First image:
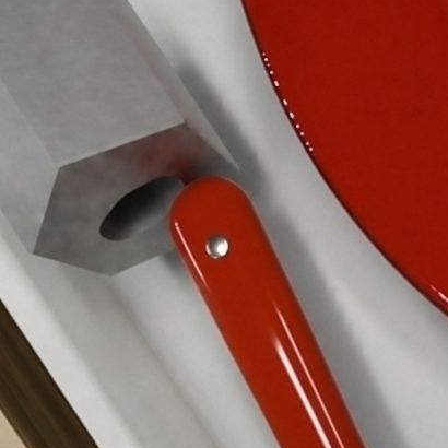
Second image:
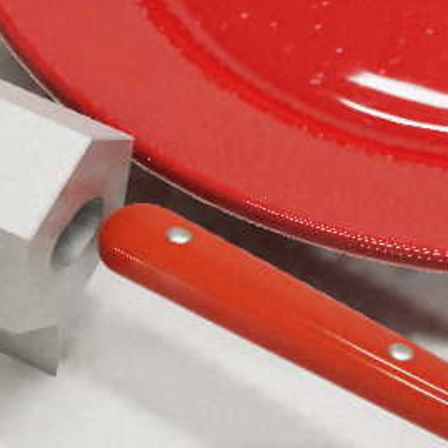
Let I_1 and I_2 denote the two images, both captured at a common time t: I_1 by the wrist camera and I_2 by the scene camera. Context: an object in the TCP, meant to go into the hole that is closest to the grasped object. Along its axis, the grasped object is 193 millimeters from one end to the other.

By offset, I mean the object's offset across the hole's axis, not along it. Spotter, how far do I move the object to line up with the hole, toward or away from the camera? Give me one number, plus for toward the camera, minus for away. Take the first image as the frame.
+0.7 mm
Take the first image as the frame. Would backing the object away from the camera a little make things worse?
Yes
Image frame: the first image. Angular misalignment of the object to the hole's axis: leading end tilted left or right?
right
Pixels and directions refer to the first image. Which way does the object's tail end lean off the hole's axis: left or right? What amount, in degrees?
left, 7.4 degrees
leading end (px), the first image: (194, 184)
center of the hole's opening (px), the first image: (142, 209)
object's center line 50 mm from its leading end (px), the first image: (297, 395)
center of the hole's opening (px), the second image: (77, 234)
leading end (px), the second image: (105, 222)
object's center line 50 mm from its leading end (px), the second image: (317, 332)
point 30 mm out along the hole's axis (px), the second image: (214, 295)
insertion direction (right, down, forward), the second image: [-0.90, -0.38, 0.23]
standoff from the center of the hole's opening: 0.04 cm
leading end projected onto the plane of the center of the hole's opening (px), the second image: (103, 221)
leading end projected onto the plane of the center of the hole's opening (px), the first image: (193, 182)
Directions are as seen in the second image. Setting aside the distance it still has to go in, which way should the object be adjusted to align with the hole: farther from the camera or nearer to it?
Nearer
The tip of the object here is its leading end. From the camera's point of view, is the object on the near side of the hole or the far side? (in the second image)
The far side.
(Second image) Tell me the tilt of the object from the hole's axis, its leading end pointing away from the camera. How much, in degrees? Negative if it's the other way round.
6.7
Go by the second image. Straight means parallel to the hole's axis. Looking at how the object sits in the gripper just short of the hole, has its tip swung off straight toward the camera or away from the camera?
Its tip has swung 6.7° away from the camera.
